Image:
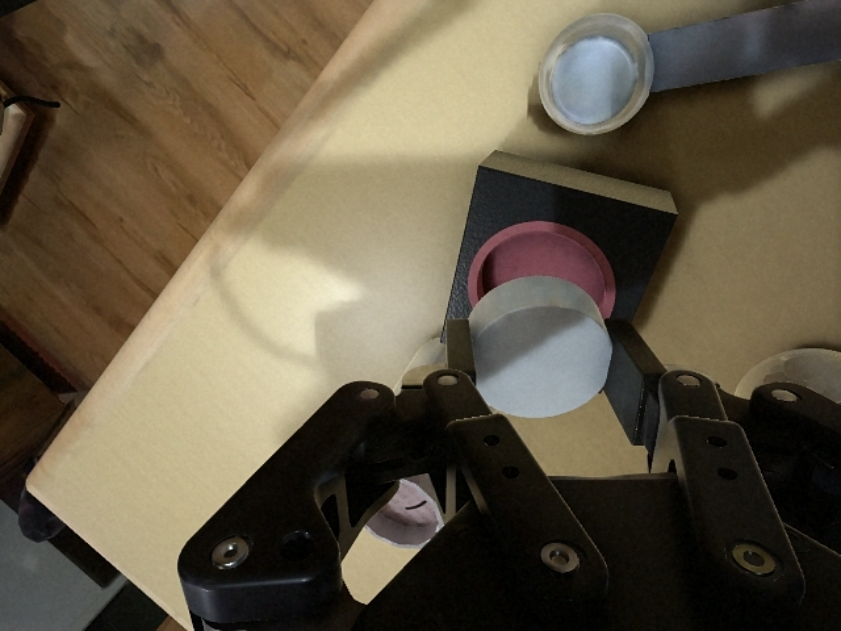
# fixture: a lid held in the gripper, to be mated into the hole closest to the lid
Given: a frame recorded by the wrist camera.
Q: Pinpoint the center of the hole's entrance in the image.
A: [538, 291]
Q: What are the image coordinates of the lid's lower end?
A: [532, 334]
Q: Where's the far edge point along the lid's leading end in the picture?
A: [516, 384]
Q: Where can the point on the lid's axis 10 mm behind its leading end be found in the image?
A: [536, 352]
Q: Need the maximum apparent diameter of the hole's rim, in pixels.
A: 129
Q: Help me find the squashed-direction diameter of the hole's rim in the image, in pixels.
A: 115
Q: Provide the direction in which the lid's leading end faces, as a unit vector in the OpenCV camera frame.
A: [0.05, -0.56, 0.83]
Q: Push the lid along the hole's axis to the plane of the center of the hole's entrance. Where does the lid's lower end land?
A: [546, 285]
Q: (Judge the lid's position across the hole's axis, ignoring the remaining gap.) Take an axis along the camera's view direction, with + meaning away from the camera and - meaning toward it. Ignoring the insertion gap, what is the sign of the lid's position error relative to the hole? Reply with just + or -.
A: -
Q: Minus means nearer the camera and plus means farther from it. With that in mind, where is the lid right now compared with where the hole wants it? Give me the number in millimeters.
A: -3.6 mm
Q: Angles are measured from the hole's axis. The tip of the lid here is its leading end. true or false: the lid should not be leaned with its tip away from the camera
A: false
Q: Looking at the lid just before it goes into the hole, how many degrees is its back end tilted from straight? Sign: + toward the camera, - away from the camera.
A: -4°
